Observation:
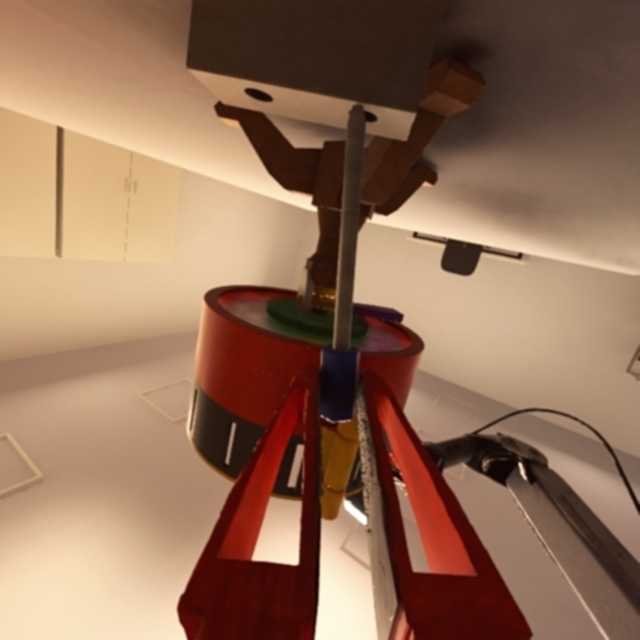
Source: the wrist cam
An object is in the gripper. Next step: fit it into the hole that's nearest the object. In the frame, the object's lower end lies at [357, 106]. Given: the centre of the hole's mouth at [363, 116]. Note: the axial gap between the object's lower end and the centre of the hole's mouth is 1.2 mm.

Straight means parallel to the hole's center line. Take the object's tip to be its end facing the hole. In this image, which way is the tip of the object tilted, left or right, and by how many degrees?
Left, 10 degrees

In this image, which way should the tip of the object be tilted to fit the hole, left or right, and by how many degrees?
Right, 10 degrees

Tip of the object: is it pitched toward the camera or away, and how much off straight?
Away, 3°

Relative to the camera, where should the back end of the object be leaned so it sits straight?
Away from the camera

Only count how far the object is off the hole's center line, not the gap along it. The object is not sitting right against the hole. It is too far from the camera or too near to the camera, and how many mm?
Too near to the camera, by 9.1 mm.

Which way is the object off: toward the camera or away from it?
Toward the camera, 9.1 mm.
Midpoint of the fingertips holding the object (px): [337, 395]
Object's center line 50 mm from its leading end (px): [344, 296]
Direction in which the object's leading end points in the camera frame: [0.05, -0.98, -0.21]
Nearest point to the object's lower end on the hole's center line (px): [362, 120]
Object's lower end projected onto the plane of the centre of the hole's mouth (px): [358, 101]
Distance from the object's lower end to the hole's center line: 9.3 mm
